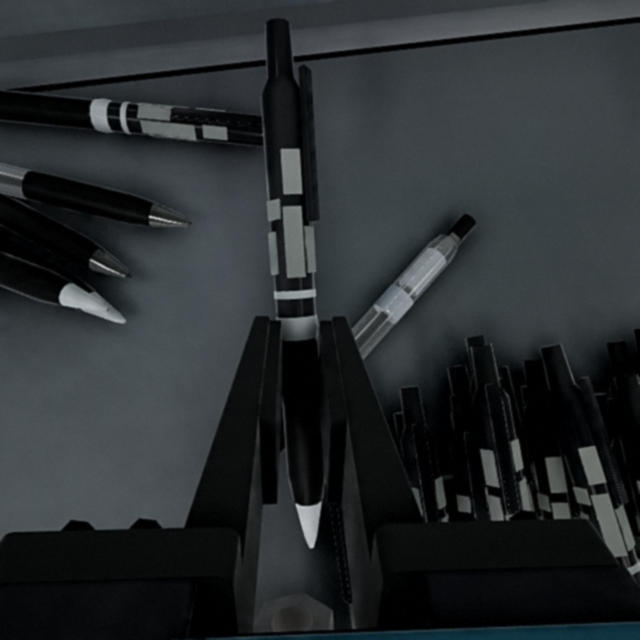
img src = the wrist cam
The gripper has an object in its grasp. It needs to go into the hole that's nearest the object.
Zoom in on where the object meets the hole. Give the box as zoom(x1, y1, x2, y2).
zoom(160, 330, 470, 640)
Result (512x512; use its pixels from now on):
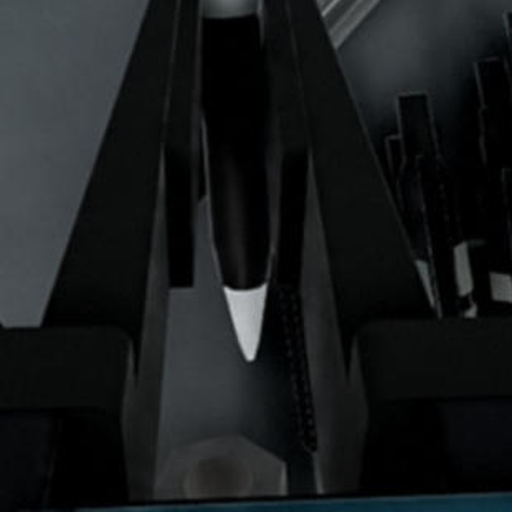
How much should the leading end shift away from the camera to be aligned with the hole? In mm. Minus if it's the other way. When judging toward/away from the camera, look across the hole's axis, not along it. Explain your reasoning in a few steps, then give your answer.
Leading end at (250, 358), hole at (218, 481)
Gap along the axis ≈ 17.2 mm
Pushed straight in, it lands at (255, 447)
Its miss has a component of 30.3 px farther from the camera
Scale that way ≈ 4.34 px/mm
Offset = 30.3 / 4.34 = 7.0 mm
Answer: -7.0
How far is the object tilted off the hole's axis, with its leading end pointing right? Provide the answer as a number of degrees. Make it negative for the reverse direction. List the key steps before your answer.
Leading end at (250, 358)
50 mm back along its center line: (232, 82)
If it were straight, that would be at (234, 81)
The difference has a component of 2.7 px left
At about 5.94 px/mm, that's 2.7 / 5.94 = 0.5 mm
Its back end leans asin(0.5 / 50) = 1° that way, so its leading end points right
Answer: 1
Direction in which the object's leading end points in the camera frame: [0.06, 0.99, 0.12]
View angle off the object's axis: 56°
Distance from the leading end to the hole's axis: 9.7 mm
